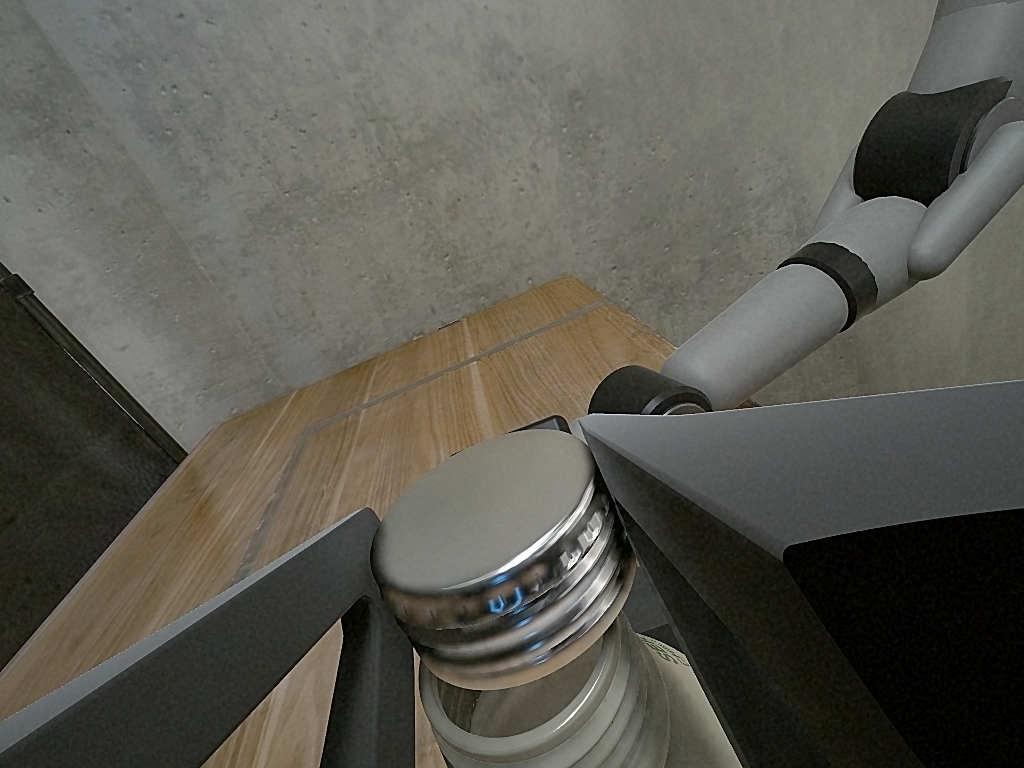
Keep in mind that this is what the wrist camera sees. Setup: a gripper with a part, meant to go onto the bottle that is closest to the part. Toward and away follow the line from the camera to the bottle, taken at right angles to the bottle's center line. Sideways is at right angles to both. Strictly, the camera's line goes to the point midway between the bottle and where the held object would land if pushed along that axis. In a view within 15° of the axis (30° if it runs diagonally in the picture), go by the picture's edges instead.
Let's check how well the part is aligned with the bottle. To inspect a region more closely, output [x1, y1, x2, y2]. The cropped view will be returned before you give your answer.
[320, 338, 750, 768]
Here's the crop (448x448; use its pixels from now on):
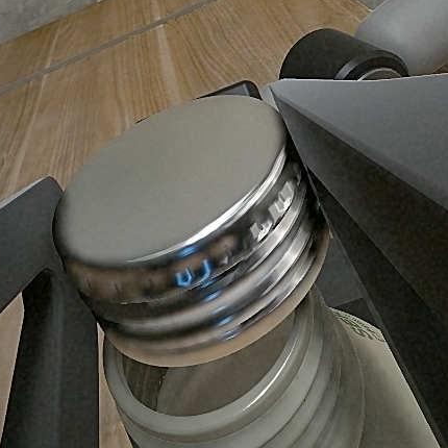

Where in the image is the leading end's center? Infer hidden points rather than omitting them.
(209, 247)

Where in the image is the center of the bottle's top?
(200, 308)

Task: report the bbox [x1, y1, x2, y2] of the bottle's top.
[99, 221, 308, 432]

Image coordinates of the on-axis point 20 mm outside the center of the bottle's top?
(147, 216)

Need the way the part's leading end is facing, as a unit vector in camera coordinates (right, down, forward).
[0.39, 0.86, 0.33]

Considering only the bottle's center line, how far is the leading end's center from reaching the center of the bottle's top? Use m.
0.005 m

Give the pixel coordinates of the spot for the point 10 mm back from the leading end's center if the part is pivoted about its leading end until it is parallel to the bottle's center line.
(185, 202)

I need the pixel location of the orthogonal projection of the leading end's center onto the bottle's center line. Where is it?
(189, 288)

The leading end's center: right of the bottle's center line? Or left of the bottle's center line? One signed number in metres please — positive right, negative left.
0.006

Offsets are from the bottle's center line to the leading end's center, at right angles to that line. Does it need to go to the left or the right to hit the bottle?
left

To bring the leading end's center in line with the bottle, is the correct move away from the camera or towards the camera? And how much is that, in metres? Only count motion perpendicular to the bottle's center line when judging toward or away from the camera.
0.005 m towards

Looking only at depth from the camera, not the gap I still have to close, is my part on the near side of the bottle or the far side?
It's on the far side.

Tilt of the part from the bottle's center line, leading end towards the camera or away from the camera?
towards

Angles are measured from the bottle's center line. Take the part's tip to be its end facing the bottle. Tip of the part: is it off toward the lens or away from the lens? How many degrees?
Toward the lens, 5.3°

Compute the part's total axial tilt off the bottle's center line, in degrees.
5.3
